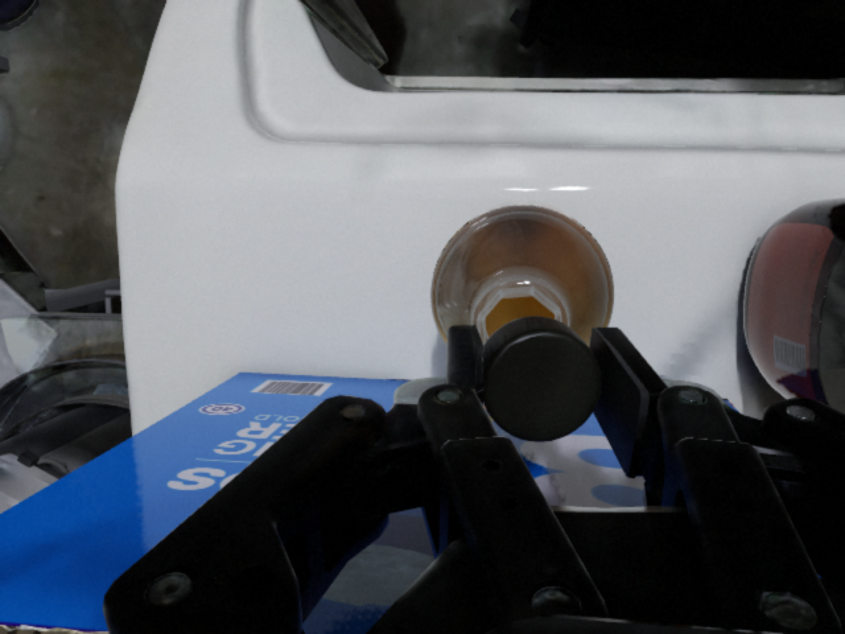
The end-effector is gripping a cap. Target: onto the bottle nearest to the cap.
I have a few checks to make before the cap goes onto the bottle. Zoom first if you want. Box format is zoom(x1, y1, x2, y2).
zoom(400, 270, 630, 500)
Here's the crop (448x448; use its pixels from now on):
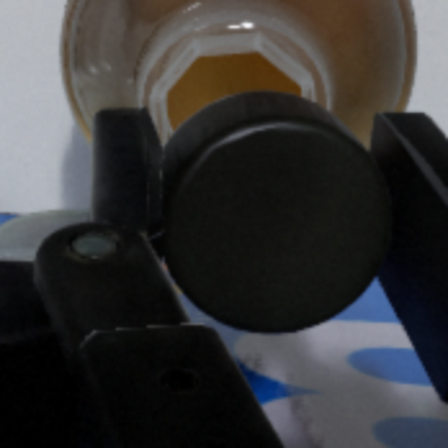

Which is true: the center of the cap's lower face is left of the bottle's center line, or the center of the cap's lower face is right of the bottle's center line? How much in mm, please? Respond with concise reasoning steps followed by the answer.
Leading end at (259, 198), bottle at (234, 124)
Gap along the axis ≈ 9.3 mm
Pushed straight on, it lands at (258, 180)
Its miss has a component of 25.7 px right
Scale that way ≈ 7.18 px/mm
Offset = 25.7 / 7.18 = 3.6 mm
Final answer: right, 3.6 mm

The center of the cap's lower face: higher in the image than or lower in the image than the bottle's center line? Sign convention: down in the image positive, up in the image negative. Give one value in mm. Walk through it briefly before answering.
Leading end at (259, 198), bottle at (234, 124)
Gap along the axis ≈ 9.3 mm
Pushed straight on, it lands at (258, 180)
Its miss has a component of 55.1 px down in the image
Scale that way ≈ 6.87 px/mm
Offset = 55.1 / 6.87 = 8.0 mm
Final answer: +8.0

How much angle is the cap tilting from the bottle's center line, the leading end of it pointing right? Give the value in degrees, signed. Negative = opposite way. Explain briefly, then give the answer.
Leading end at (259, 198)
10 mm back along its center line: (273, 221)
If it were straight, that would be at (260, 218)
The difference has a component of 13.3 px right
At about 8.04 px/mm, that's 13.3 / 8.04 = 1.7 mm
Its back end leans asin(1.7 / 10) = 10° that way, so its leading end points left
Final answer: -10

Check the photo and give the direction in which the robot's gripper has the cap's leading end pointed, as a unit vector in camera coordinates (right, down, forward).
[-0.01, -0.21, 0.98]

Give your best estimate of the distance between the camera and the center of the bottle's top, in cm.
17.7 cm

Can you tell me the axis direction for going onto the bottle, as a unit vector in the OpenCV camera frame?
[0.16, -0.18, 0.97]
